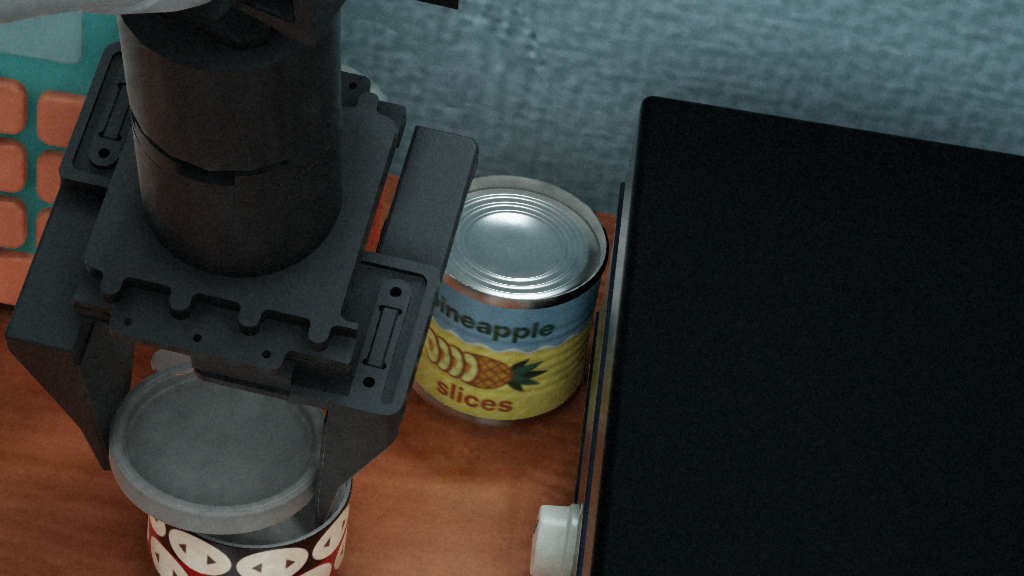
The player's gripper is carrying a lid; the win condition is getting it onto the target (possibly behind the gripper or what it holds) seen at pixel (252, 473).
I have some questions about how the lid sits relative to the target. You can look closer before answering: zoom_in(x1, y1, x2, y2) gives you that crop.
zoom_in(0, 66, 510, 576)
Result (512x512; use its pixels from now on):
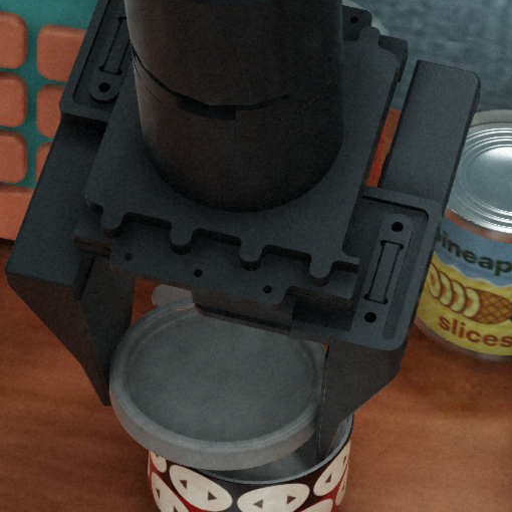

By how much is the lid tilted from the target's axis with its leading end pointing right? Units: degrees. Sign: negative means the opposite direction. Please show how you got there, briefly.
Leading end at [220, 390]
10 mm back along its center line: [221, 367]
If it were straight, that would be at [221, 367]
The difference has a component of 0.5 px left
At about 3.32 px/mm, that's 0.5 / 3.32 = 0.2 mm
Its upper end leans asin(0.2 / 10) = 1° that way, so its leading end points right
Final answer: 1

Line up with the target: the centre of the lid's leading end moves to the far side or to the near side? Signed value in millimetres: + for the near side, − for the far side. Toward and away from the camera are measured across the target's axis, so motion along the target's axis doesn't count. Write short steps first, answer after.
Leading end at [220, 390], target at [252, 408]
Gap along the axis ≈ 12.1 mm
Pushed straight on, it lands at [218, 417]
Its miss has a component of 10.9 px to the near side
Scale that way ≈ 2.37 px/mm
Offset = 10.9 / 2.37 = 4.6 mm
Final answer: -4.6

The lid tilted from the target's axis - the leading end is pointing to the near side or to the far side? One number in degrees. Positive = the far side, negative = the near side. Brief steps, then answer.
Leading end at [220, 390]
10 mm back along its center line: [221, 367]
If it were straight, that would be at [221, 367]
The difference has a component of 0.2 px to the far side
At about 2.38 px/mm, that's 0.2 / 2.38 = 0.1 mm
Its upper end leans asin(0.1 / 10) = 1° that way, so its leading end points to the near side
Final answer: -1
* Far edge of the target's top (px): [258, 336]
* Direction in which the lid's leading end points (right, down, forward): [-0.11, 0.74, 0.67]
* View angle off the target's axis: 43°
